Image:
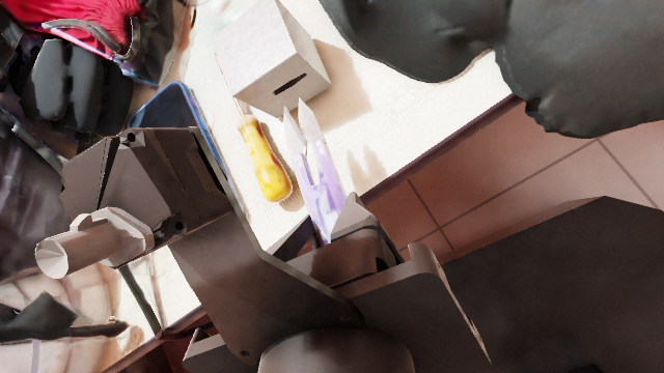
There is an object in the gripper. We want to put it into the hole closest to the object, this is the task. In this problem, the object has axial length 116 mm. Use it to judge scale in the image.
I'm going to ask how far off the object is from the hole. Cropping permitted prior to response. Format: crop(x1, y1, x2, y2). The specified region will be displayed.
crop(150, 0, 400, 250)
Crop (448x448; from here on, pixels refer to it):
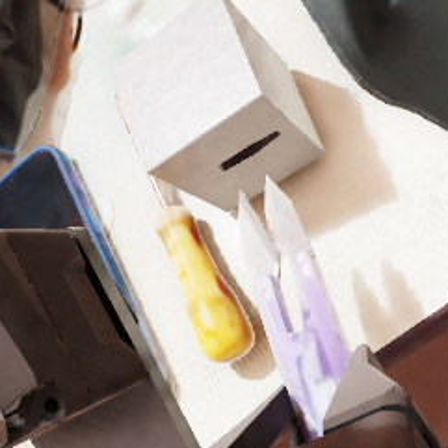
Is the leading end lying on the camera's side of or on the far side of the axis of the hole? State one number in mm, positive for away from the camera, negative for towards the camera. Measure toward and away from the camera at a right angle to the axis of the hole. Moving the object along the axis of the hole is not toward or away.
-15.6
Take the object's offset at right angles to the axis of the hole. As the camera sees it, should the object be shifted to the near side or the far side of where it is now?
the far side
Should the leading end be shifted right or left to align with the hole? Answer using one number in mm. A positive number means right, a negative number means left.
3.3
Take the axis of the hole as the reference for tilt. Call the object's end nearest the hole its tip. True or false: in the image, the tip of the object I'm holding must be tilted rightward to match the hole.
False
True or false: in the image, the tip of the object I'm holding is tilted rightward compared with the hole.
True
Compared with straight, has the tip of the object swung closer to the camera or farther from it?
farther
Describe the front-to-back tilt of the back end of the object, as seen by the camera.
Leaning toward the camera
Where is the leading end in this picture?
(253, 182)
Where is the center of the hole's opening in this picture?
(249, 151)
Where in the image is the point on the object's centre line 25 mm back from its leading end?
(272, 238)
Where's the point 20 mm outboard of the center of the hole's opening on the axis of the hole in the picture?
(265, 191)
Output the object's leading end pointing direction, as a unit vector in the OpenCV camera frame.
[-0.32, -0.90, 0.28]
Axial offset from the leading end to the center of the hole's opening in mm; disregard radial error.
22.6 mm
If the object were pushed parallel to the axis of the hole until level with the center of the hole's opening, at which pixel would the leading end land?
(234, 133)
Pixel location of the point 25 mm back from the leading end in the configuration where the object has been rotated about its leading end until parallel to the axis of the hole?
(275, 239)
